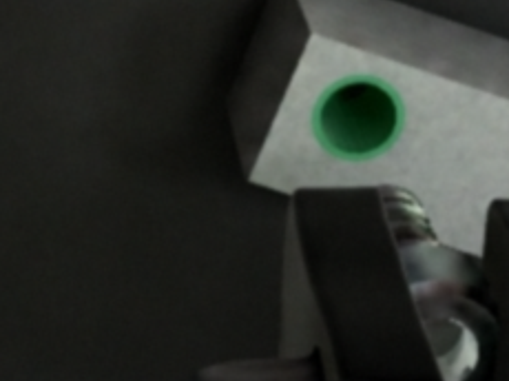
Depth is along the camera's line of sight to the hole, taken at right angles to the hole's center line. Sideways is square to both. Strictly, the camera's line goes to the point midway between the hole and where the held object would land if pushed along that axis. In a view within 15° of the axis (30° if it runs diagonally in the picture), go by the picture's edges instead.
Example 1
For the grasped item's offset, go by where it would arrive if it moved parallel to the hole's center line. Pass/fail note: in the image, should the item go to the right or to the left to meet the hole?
To the right

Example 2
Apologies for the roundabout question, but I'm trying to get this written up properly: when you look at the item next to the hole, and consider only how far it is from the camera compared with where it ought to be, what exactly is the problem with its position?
It's too close to the camera
